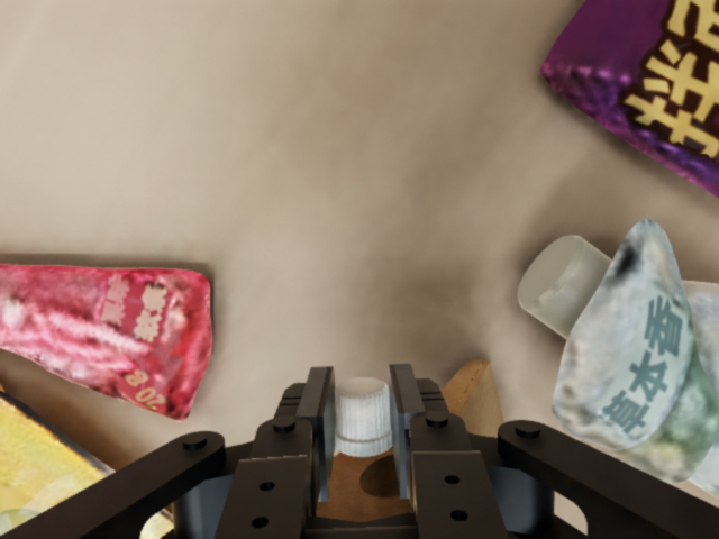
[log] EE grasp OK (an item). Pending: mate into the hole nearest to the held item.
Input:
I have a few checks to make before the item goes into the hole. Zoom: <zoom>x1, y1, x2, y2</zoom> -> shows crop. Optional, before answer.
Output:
<zoom>260, 309, 490, 539</zoom>
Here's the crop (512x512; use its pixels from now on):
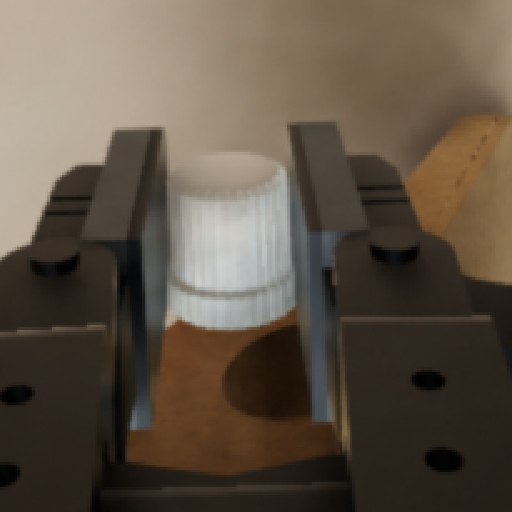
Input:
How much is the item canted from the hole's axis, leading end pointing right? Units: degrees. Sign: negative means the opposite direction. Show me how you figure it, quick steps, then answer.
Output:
Leading end at (232, 299)
10 mm back along its center line: (230, 228)
If it were straight, that would be at (214, 230)
The difference has a component of 15.8 px right
At about 7.52 px/mm, that's 15.8 / 7.52 = 2.1 mm
Its tail end leans asin(2.1 / 10) = 12° that way, so its leading end points left
Answer: -12
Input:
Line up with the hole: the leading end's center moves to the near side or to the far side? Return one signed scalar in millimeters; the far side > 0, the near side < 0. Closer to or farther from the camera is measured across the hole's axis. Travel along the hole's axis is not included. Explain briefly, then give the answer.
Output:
Leading end at (232, 299), hole at (302, 365)
Gap along the axis ≈ 9.0 mm
Pushed straight in, it lands at (249, 359)
Its miss has a component of 21.5 px to the far side
Scale that way ≈ 4.0 px/mm
Offset = 21.5 / 4.0 = 5.4 mm
Answer: -5.4
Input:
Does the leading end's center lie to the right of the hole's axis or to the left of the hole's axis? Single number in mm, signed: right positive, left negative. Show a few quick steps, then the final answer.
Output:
Leading end at (232, 299), hole at (302, 365)
Gap along the axis ≈ 9.0 mm
Pushed straight in, it lands at (249, 359)
Its miss has a component of 50.3 px left
Scale that way ≈ 7.5 px/mm
Offset = 50.3 / 7.5 = 6.7 mm
Answer: -6.7
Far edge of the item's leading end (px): (226, 268)
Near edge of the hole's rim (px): (317, 413)
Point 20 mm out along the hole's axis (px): (266, 226)
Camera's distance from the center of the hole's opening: 16.1 cm
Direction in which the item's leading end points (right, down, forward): [0.04, 0.99, 0.14]
